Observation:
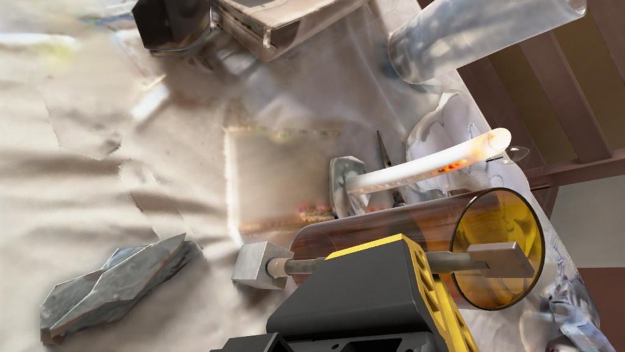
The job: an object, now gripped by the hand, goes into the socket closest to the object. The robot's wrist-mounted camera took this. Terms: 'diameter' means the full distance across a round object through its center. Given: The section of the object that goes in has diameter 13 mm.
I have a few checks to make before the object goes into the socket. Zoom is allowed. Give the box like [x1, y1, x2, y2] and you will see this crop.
[220, 220, 320, 320]
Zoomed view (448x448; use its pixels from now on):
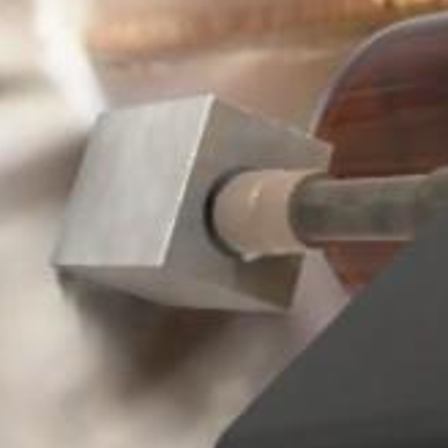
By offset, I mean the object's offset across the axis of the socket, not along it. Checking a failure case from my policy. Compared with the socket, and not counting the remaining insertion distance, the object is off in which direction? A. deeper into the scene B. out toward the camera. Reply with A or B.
B
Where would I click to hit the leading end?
(236, 213)
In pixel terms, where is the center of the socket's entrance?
(243, 213)
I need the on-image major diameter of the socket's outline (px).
95 px
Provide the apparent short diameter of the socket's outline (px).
80 px
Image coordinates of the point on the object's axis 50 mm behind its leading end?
(412, 207)
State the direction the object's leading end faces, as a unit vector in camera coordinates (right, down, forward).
[-0.58, 0.22, 0.78]
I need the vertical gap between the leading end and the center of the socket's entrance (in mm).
0.9 mm
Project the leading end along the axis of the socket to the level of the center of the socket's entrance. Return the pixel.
(233, 213)
